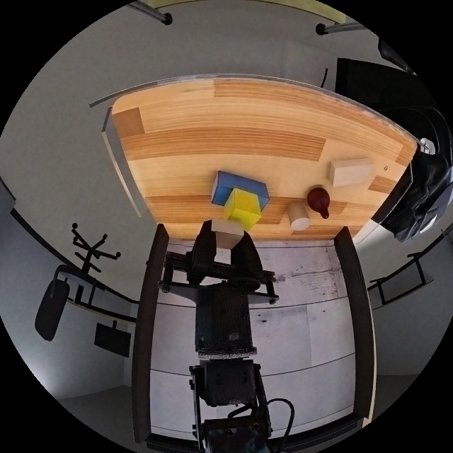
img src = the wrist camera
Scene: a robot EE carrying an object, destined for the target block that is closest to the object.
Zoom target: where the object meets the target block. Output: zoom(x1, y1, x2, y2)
zoom(180, 160, 290, 270)
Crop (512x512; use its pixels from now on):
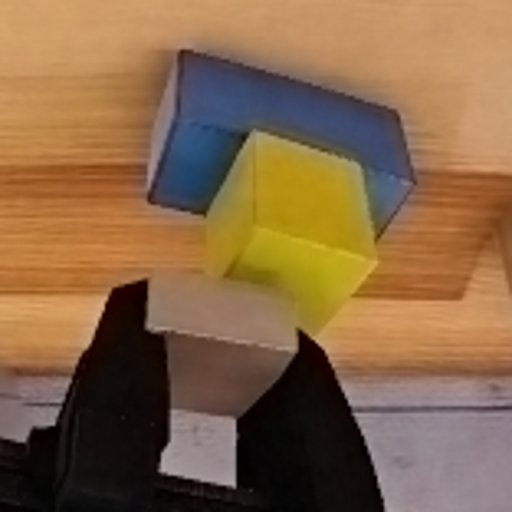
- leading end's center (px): (207, 319)
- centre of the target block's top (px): (288, 288)
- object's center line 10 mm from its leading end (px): (206, 359)
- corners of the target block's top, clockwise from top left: (253, 226), (381, 262), (316, 339), (201, 311)
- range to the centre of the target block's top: 16.4 cm
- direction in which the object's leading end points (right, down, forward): [0.02, -0.81, 0.58]
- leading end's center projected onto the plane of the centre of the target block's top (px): (207, 302)
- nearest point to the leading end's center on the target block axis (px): (289, 305)

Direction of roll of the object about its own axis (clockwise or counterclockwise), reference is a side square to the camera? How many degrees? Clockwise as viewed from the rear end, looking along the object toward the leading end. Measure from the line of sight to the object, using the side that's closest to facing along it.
12.6 degrees clockwise

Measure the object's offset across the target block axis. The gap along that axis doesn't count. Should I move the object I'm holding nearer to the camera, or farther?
I should move it nearer.

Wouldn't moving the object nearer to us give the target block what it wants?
Yes

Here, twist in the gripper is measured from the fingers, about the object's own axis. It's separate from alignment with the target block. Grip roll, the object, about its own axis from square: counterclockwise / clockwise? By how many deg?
9.5 degrees counterclockwise

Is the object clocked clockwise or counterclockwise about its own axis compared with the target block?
counterclockwise

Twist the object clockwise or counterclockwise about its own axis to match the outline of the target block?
clockwise
